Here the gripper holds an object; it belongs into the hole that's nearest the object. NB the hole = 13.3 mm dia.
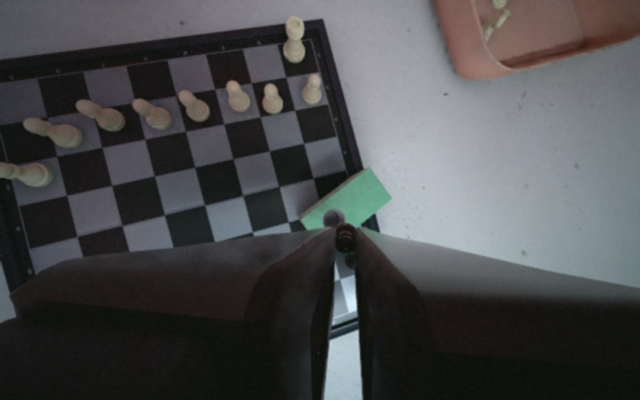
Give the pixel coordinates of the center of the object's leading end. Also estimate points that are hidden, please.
[345, 235]
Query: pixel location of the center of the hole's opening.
[334, 220]
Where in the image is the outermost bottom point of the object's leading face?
[345, 247]
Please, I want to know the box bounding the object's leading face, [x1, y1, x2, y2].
[332, 222, 357, 247]
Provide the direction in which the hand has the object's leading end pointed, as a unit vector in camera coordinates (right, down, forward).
[0.12, -0.04, 0.99]
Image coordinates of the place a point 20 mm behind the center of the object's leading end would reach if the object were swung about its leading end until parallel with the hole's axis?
[358, 241]
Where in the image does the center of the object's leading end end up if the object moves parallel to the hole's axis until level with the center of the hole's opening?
[333, 229]
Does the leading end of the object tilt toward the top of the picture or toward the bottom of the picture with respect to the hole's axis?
Up
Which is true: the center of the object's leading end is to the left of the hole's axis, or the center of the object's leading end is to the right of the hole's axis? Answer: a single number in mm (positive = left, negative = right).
0.3
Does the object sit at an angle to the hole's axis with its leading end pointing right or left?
Right
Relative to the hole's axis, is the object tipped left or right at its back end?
Left
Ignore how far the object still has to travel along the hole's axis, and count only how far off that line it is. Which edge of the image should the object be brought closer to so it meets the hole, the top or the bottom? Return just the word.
top
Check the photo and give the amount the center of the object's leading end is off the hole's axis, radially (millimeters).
5.3 mm
